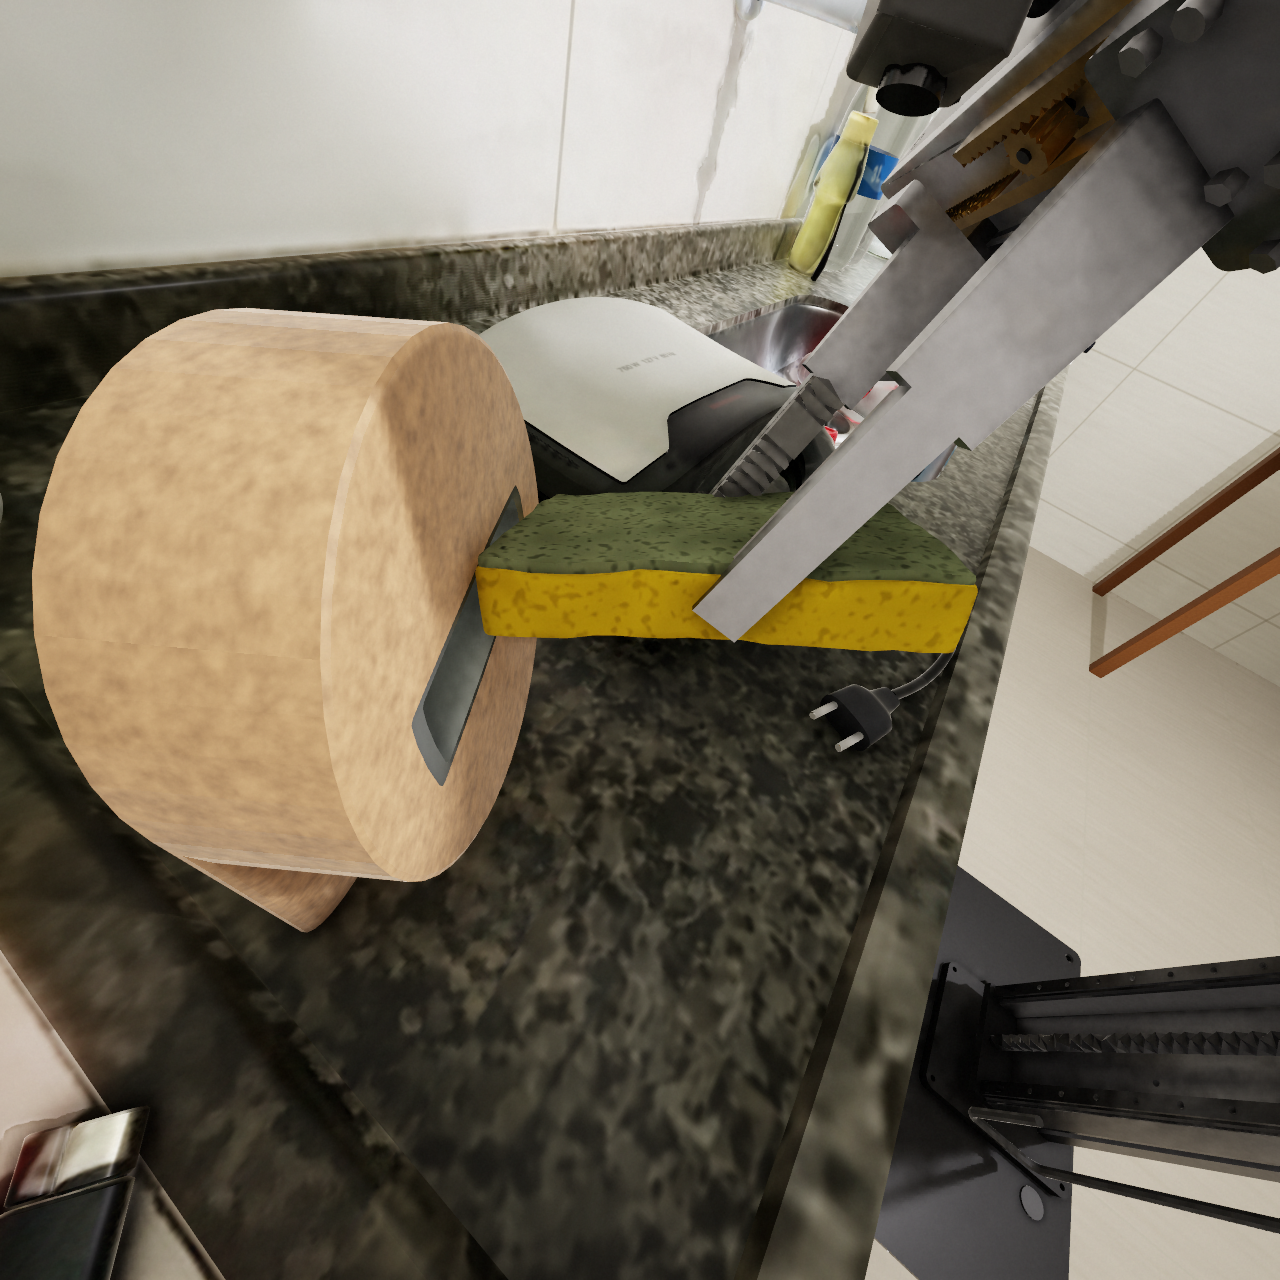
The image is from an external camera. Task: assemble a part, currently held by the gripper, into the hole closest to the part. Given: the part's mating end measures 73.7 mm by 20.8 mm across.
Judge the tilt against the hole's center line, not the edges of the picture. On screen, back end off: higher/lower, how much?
Higher, 3°
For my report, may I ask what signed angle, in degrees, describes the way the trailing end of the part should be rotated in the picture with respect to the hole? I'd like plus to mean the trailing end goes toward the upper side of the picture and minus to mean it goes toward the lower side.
-3°
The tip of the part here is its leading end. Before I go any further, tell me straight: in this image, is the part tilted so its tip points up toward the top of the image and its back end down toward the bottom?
No
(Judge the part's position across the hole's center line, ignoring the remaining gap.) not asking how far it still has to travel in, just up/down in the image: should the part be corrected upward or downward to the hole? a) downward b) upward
a
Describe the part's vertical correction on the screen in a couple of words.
Move it down
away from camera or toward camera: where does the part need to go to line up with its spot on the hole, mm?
toward camera, 18.4 mm
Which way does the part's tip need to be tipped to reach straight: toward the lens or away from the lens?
Toward the lens, by 3°.
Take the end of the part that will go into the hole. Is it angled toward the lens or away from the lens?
Away from the lens
